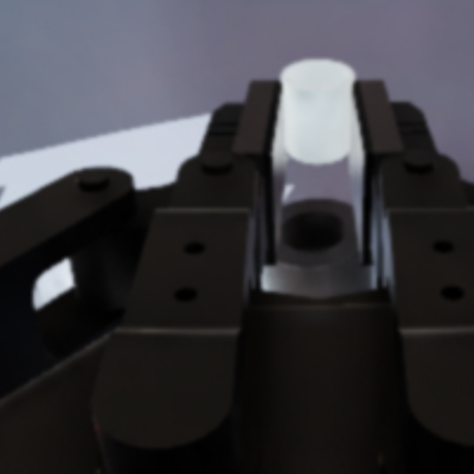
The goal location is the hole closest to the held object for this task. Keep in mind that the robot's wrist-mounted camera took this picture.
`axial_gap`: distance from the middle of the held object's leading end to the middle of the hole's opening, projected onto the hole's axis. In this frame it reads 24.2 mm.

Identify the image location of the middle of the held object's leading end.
(318, 149)
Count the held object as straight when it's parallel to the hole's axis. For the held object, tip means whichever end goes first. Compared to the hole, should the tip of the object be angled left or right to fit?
Right.
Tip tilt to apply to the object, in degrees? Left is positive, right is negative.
-4°
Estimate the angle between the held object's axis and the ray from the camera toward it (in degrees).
60
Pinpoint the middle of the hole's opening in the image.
(313, 230)
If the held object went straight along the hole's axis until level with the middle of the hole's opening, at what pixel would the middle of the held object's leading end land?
(325, 239)
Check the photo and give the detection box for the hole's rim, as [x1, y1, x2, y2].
[279, 211, 346, 251]
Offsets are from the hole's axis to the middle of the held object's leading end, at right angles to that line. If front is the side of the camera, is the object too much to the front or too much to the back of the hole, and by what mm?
Too much to the front, 3.7 mm.
